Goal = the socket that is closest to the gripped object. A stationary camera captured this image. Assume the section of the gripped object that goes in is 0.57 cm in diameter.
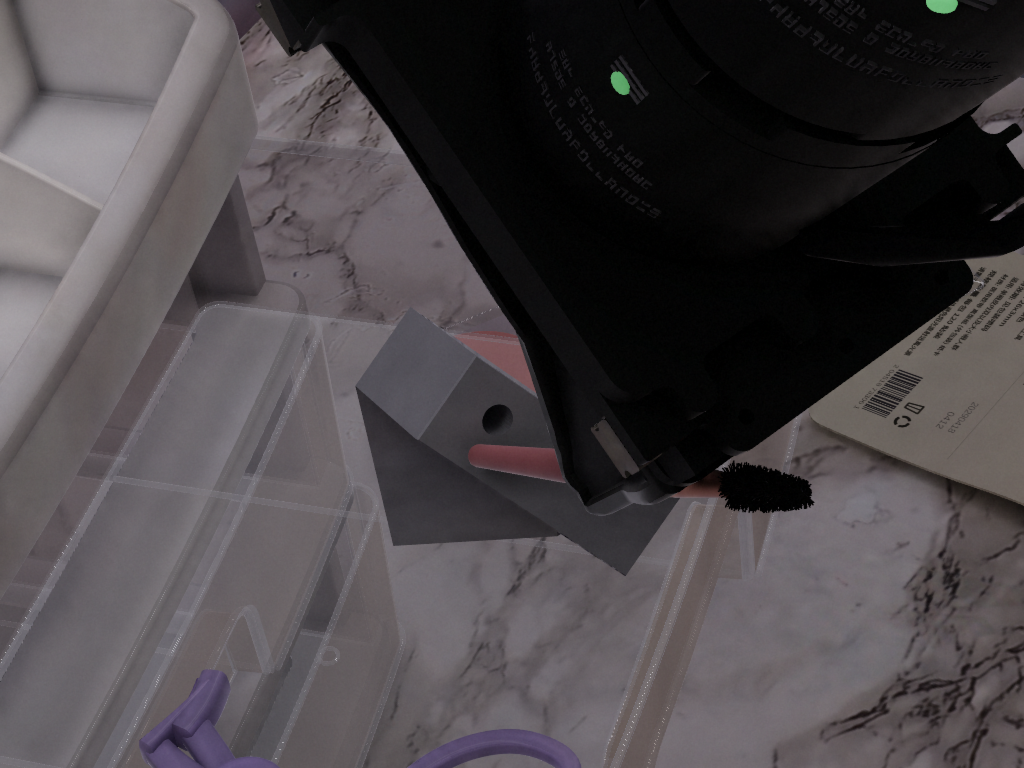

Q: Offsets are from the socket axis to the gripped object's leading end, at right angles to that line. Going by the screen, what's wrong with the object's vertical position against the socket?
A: It's low
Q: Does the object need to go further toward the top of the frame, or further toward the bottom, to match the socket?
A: Further toward the top
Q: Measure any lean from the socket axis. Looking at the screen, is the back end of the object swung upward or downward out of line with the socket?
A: upward
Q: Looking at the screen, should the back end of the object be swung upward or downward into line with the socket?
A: downward
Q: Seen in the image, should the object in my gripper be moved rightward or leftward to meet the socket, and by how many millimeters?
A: Rightward, 6 mm
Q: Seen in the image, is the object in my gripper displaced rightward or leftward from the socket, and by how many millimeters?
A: Leftward, 6 mm
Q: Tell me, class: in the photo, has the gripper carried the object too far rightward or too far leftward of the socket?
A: It has carried it too far leftward.
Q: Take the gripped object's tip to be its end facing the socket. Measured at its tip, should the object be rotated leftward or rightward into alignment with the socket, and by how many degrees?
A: Rightward, 7°
